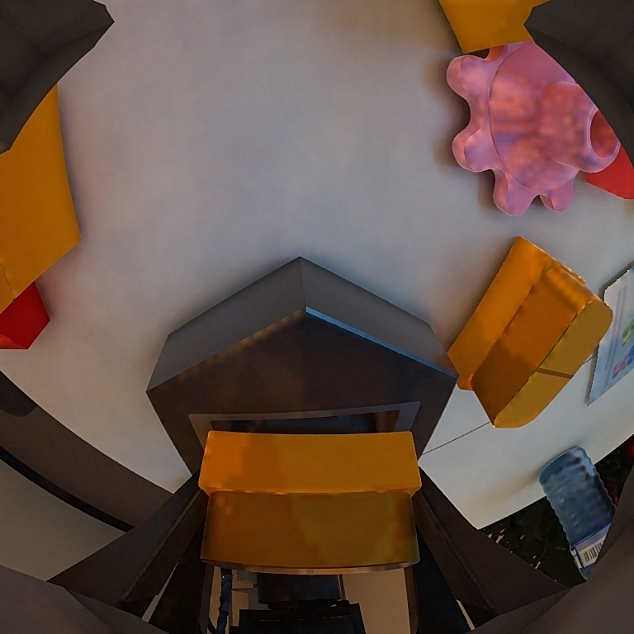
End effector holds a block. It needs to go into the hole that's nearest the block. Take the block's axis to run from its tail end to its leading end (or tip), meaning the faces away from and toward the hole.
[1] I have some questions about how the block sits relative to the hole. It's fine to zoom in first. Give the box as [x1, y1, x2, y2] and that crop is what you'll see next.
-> [80, 254, 460, 634]
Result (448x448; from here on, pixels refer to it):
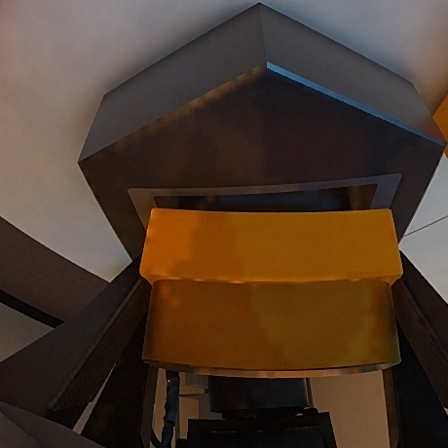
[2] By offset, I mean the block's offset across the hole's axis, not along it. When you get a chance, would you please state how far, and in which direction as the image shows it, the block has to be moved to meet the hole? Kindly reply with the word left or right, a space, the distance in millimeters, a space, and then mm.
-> left 0.8 mm
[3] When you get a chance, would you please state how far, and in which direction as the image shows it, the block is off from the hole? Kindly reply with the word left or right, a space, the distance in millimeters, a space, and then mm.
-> right 0.8 mm
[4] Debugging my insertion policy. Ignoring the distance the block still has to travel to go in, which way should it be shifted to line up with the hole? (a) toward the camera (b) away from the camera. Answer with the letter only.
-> b
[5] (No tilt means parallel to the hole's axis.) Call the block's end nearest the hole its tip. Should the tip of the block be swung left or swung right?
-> It should be swung left.
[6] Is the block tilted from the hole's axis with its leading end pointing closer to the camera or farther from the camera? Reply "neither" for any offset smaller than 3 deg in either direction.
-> closer
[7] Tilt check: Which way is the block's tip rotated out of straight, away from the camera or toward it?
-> The tip is rotated 4.7° toward the camera.
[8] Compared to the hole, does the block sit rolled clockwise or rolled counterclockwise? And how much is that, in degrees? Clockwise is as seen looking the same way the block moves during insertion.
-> counterclockwise, 1.0 deg
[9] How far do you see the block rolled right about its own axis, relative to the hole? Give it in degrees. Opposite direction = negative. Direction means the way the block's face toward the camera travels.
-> -1.0
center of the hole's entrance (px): x=267, y=223
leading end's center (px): x=271, y=237
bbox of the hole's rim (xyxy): [152, 183, 378, 250]
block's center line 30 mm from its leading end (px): x=271, y=339
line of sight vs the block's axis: 65.1 deg
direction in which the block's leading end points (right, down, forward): [-0.01, -0.64, 0.77]
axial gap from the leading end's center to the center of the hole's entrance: 7.3 mm
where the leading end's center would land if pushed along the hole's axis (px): x=269, y=216
